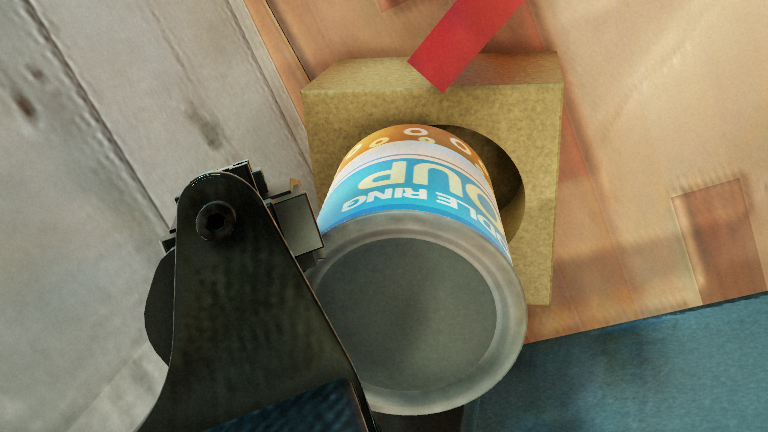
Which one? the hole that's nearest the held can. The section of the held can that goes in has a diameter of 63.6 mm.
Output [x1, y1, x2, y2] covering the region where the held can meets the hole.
[250, 70, 590, 410]
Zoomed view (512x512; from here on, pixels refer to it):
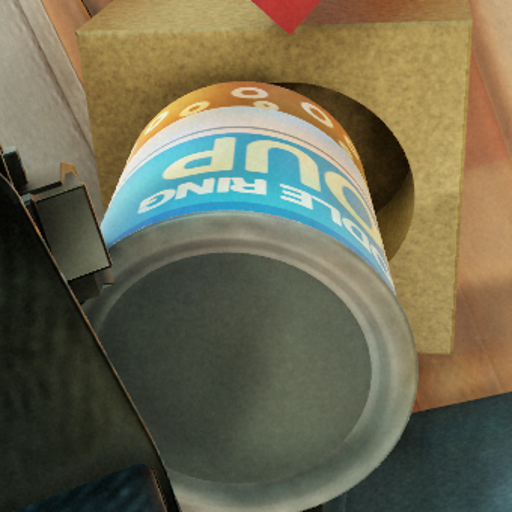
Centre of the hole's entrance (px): [291, 197]
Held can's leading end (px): [243, 199]
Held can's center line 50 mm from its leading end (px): [236, 294]
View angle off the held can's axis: 24°
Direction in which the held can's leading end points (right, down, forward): [0.07, -0.42, 0.90]
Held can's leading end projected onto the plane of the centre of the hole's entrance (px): [249, 182]
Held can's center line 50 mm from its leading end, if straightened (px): [202, 303]
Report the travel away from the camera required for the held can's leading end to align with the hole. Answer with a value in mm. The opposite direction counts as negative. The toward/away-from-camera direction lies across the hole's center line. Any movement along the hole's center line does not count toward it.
0.3
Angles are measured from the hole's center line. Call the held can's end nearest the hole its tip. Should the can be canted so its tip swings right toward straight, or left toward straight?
Right
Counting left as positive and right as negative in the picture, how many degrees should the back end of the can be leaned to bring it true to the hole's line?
7°
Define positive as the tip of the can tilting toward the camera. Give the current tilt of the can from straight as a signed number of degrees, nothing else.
-5
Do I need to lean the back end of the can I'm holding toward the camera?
No.
